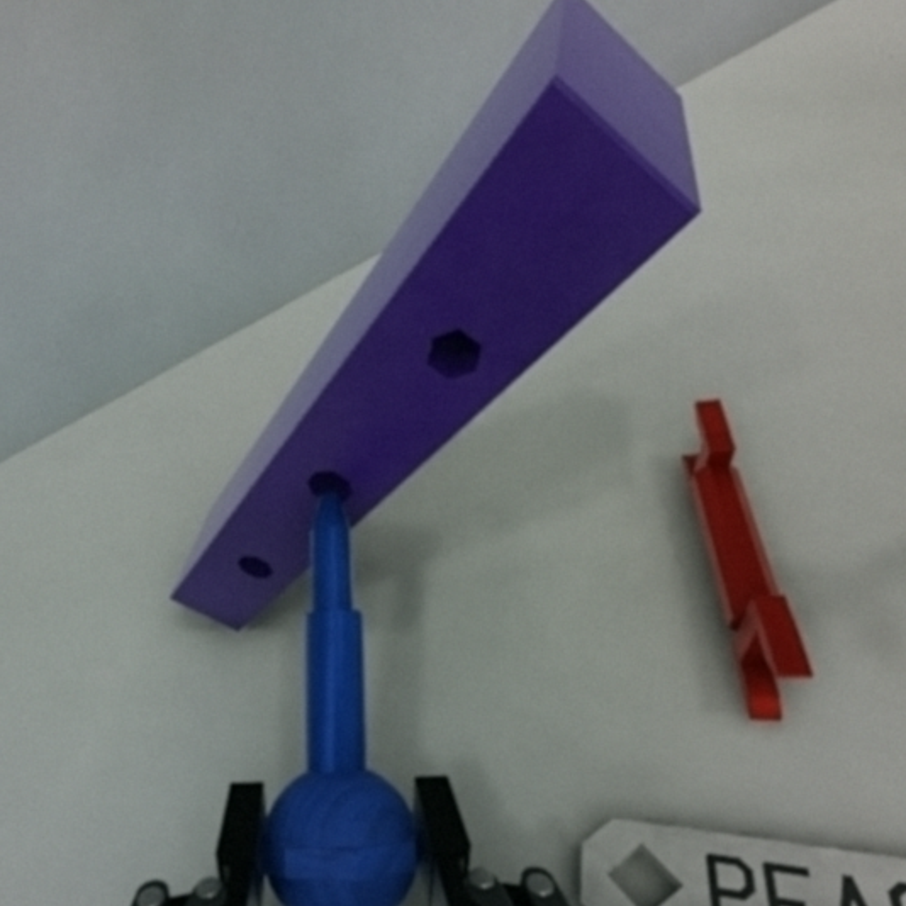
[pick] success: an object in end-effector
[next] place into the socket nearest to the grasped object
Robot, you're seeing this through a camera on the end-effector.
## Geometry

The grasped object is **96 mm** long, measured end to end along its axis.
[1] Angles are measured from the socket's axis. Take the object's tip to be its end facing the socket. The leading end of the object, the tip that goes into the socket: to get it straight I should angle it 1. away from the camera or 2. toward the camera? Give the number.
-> 1
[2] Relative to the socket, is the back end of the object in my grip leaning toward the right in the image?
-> Yes
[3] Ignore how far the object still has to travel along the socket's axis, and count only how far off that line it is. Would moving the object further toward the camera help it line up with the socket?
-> Yes
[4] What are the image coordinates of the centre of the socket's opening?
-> x=330, y=487
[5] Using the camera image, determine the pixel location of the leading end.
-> x=329, y=494
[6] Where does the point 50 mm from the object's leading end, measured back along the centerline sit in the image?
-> x=336, y=707
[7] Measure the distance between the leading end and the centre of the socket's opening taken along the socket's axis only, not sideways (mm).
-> 0.9 mm
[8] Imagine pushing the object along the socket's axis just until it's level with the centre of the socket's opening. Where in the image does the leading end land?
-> x=330, y=492
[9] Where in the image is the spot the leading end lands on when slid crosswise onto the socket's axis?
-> x=329, y=490
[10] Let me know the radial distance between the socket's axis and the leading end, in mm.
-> 1.6 mm
